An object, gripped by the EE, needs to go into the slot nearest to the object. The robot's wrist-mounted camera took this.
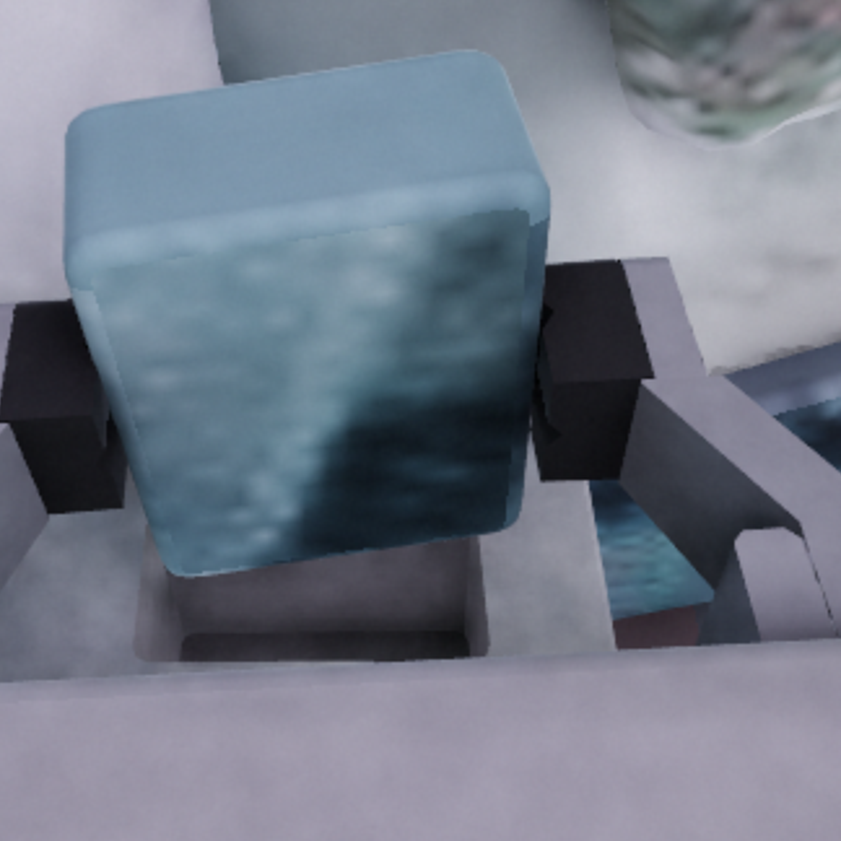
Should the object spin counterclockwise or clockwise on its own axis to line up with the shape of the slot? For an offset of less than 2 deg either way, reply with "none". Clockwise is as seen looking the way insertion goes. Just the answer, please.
clockwise

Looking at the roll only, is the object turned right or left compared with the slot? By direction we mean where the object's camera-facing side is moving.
right

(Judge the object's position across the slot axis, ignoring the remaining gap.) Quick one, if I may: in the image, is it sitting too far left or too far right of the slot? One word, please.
right

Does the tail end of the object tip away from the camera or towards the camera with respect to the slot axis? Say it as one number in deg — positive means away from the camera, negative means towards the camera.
-1

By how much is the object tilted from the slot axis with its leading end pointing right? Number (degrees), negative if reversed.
1

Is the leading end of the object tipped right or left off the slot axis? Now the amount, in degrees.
1 deg right

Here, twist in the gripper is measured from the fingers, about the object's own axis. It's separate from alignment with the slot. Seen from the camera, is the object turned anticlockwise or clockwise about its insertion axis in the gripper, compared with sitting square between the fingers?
Anticlockwise

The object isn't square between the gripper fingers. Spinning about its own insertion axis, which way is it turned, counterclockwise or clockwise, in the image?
counterclockwise

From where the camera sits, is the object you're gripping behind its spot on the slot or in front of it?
Behind

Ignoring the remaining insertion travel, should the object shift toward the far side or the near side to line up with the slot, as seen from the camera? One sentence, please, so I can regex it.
It should shift toward the near side.

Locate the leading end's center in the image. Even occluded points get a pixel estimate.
(332, 490)

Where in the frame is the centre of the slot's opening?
(309, 582)

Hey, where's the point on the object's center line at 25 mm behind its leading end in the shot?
(317, 376)

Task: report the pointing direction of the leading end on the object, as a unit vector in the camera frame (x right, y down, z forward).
[0.11, 0.67, 0.73]

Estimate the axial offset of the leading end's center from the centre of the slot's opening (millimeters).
15

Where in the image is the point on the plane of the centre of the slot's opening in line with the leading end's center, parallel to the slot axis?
(338, 550)
